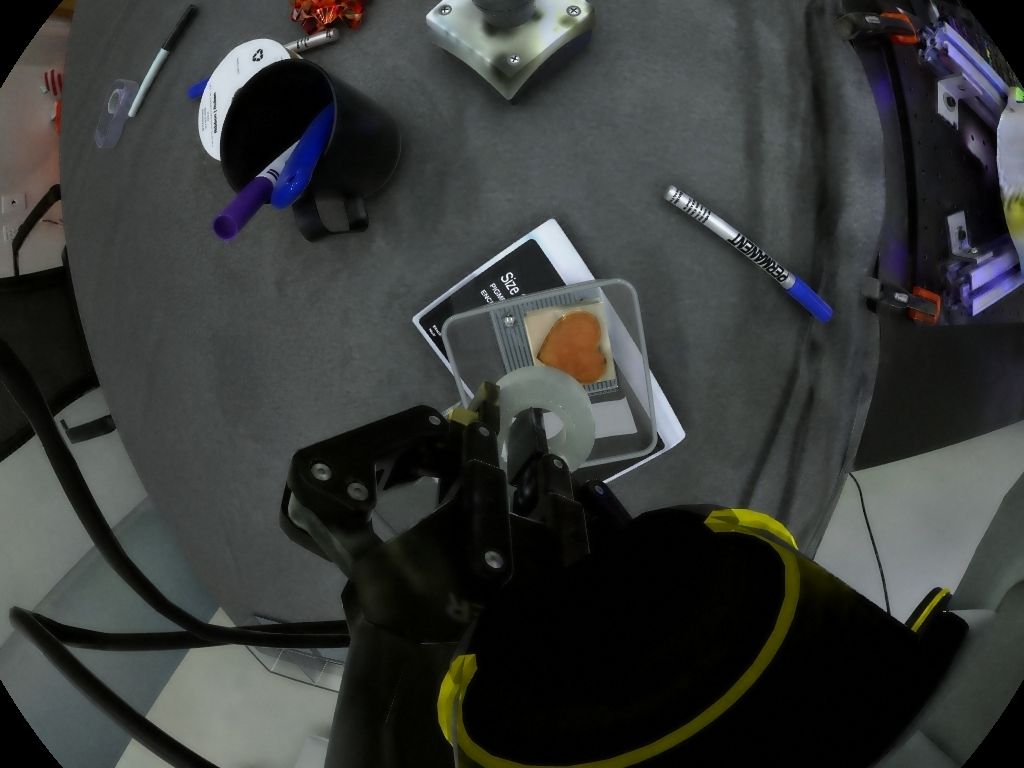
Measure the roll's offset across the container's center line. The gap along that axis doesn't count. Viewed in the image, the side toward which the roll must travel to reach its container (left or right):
Right
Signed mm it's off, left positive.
8 mm
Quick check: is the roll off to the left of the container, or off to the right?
It's off to the left.
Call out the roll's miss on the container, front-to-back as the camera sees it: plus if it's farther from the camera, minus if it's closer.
+10 mm
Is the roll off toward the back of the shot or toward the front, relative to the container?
Toward the back
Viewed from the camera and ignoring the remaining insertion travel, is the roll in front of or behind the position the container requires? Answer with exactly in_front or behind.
behind
